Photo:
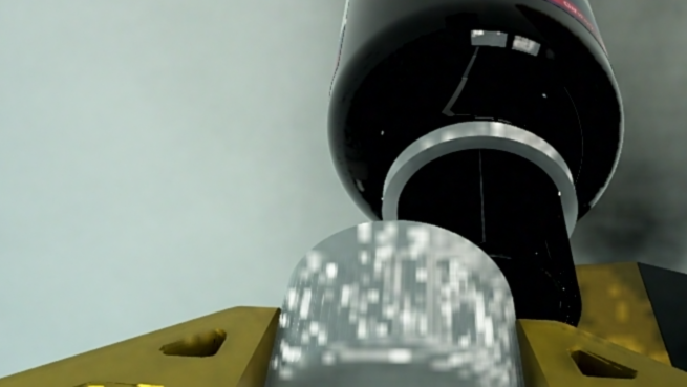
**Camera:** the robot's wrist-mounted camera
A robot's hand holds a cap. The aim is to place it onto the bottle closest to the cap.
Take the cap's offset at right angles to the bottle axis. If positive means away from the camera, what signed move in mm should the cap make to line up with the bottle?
+4 mm
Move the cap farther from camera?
Yes
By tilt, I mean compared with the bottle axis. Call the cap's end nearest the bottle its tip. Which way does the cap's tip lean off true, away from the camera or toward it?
Away
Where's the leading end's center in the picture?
(397, 313)
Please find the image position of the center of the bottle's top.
(486, 310)
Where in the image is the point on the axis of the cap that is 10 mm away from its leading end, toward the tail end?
(395, 377)
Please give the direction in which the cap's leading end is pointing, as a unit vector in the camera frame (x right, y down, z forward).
[0.06, -0.45, 0.89]
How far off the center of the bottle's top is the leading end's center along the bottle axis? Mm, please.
4 mm
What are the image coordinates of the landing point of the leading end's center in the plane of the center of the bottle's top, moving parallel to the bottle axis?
(398, 290)
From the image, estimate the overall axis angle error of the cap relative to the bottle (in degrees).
6 degrees
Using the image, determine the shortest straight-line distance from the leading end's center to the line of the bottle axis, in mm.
11 mm
